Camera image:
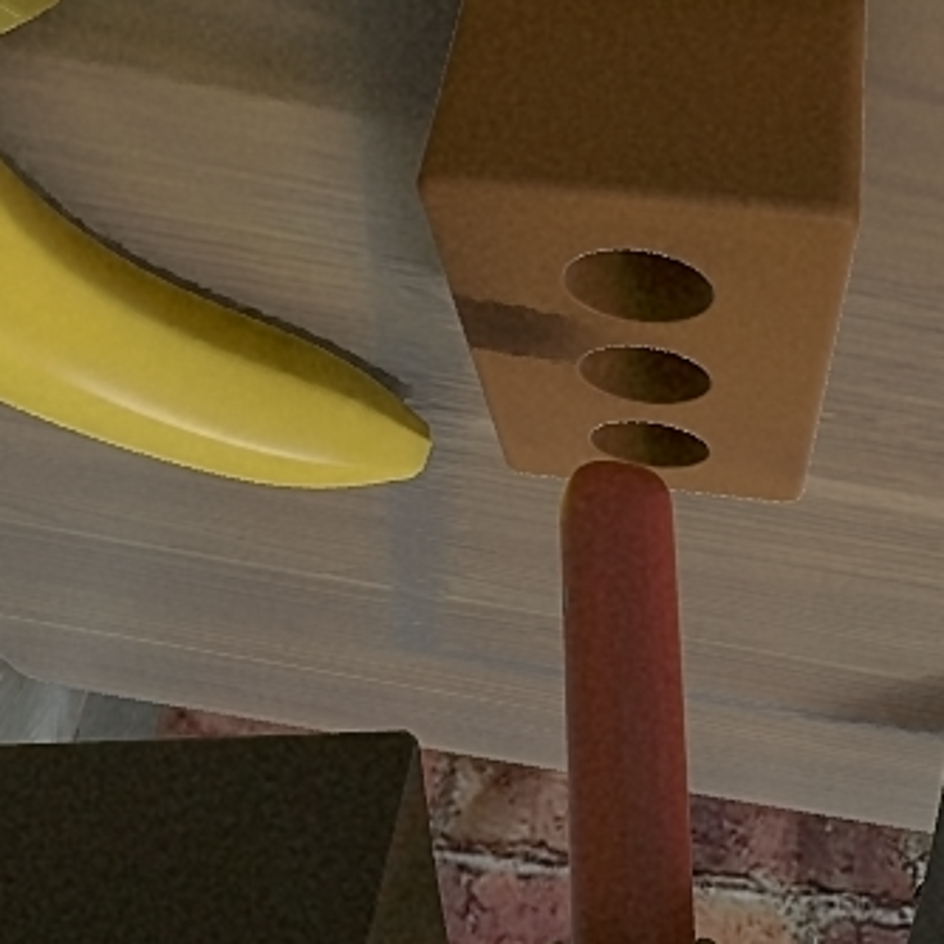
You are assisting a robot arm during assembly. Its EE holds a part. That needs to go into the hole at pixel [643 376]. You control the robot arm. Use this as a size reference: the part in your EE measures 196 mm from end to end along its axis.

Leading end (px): [614, 469]
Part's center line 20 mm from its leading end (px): [608, 617]
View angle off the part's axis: 65 deg

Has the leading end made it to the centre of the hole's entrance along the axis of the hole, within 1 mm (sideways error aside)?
No
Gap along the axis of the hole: 18.8 mm
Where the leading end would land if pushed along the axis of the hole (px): [631, 345]
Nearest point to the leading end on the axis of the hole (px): [628, 497]

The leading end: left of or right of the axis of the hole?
Left

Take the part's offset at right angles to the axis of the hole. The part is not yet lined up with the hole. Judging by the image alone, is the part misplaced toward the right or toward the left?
Toward the left

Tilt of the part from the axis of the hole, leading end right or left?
Left

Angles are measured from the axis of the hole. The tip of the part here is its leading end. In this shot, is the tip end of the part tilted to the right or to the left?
It's tilted to the left.

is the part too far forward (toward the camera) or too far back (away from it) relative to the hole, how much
too far forward, 10.0 mm

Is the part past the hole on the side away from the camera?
No

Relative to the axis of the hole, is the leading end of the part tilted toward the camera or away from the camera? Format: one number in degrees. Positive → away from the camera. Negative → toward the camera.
5
